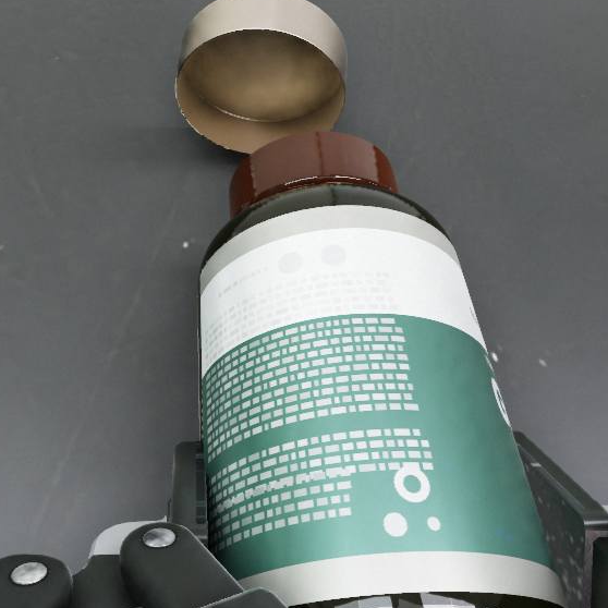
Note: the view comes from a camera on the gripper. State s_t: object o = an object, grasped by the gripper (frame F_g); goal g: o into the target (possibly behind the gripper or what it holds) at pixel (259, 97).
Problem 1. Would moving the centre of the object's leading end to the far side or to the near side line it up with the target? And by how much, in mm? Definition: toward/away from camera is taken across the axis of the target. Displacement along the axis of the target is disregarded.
Near side, 1 mm
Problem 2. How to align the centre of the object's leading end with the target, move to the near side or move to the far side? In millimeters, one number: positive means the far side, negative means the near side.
-1
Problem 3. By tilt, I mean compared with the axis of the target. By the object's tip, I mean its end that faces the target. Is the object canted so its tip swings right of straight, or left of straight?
Left
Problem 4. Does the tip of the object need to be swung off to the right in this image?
Yes.
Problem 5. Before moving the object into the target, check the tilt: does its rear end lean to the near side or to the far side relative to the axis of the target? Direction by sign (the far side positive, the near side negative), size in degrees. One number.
-2
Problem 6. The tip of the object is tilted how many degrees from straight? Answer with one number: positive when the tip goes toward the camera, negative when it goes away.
-2°
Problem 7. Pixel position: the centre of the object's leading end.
(310, 191)
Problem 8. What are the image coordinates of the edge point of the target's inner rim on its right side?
(344, 101)
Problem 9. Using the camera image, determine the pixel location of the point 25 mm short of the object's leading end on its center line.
(322, 264)
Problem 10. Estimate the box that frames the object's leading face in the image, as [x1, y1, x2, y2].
[228, 131, 393, 241]
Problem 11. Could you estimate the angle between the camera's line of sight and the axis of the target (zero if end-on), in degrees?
43°
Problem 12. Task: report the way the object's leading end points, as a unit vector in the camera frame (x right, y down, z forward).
[-0.03, -0.75, 0.66]
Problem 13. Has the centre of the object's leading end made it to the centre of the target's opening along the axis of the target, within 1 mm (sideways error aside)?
No
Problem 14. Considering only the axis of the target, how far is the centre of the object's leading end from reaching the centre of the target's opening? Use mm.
36 mm
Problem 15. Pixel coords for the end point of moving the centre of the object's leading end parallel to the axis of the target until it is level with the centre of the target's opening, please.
(313, 101)
